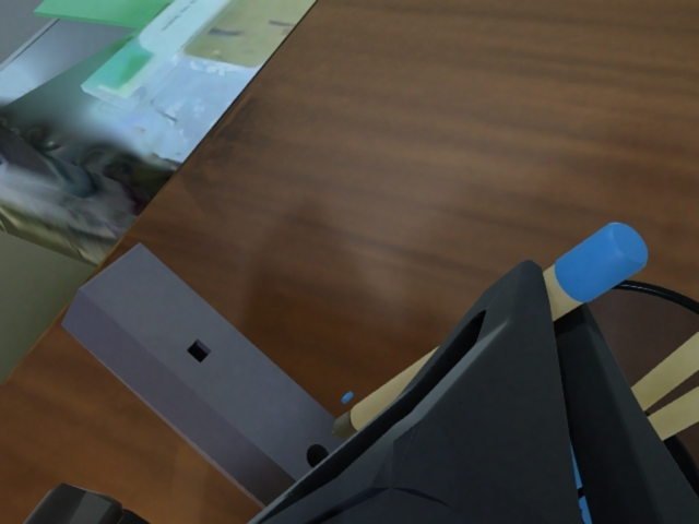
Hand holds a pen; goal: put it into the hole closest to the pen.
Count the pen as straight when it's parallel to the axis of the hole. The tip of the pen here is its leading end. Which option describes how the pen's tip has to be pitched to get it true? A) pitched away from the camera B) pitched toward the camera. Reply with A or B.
B

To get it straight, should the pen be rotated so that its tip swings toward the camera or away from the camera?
Toward the camera

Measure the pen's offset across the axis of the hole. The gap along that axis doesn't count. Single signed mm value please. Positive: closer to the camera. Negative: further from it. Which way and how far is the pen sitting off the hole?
4.1

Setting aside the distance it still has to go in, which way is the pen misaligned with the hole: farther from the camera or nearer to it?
Nearer

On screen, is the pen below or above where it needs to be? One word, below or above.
above

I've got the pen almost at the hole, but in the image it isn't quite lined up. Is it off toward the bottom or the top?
top
